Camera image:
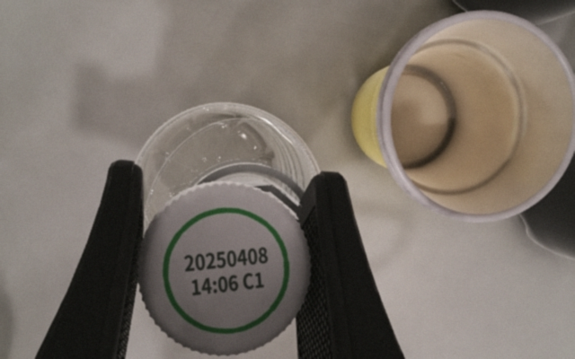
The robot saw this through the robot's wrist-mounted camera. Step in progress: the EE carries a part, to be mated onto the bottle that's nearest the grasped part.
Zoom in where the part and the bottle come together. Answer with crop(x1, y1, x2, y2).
crop(0, 19, 340, 359)
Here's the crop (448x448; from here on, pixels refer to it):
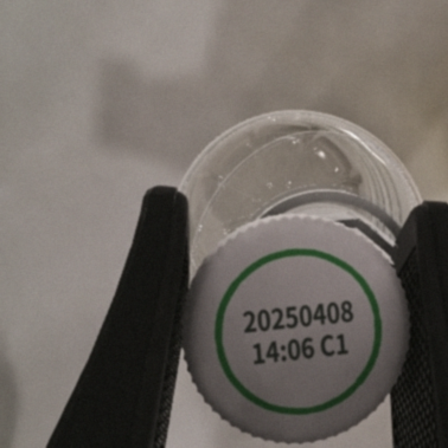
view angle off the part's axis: 8°
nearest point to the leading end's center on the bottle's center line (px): [336, 302]
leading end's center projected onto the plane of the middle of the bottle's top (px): [290, 313]
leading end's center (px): [291, 318]
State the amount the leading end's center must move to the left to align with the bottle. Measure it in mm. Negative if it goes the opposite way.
-7
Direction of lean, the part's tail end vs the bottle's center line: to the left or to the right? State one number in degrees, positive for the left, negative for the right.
0
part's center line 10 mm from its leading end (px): [297, 327]
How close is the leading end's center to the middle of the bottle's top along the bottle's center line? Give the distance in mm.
Can't tell exactly from nearly end-on: probably 0 to 5 mm. A look from the side would settle it.
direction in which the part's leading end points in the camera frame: [-0.17, -0.01, 0.99]
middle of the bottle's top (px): [334, 298]
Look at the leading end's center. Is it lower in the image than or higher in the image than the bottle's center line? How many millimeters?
2 mm lower
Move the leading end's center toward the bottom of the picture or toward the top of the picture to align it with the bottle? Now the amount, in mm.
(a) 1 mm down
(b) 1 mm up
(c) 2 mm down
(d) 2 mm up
d
